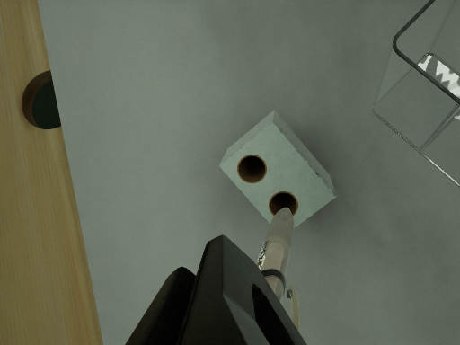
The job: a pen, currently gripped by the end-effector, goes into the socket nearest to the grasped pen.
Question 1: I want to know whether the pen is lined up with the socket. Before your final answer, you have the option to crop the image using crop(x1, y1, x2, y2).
crop(240, 140, 340, 240)
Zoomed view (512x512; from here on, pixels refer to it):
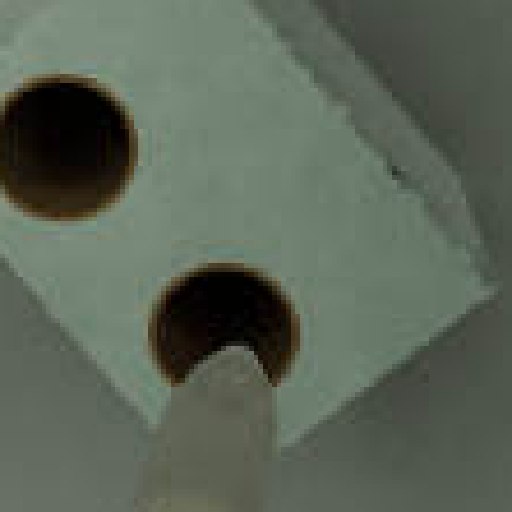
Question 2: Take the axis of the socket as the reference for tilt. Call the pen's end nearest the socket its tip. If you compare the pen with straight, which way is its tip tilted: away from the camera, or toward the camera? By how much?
Away from the camera, 4 degrees
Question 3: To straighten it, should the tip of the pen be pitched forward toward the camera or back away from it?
The tip should be pitched forward toward the camera.
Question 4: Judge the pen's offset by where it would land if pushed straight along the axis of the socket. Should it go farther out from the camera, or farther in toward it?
Farther out from the camera, 7 mm.
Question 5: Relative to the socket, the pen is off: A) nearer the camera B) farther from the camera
A
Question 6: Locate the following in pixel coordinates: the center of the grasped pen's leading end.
[237, 362]
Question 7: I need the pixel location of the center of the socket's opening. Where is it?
[223, 335]
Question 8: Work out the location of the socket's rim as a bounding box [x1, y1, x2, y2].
[155, 270, 291, 399]
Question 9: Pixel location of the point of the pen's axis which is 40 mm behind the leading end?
[204, 492]
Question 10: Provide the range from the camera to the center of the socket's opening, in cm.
27.3 cm
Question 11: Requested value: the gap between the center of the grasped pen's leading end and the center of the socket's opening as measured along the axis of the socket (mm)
29 mm
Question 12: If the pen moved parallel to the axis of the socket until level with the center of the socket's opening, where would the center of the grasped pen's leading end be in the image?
[235, 271]
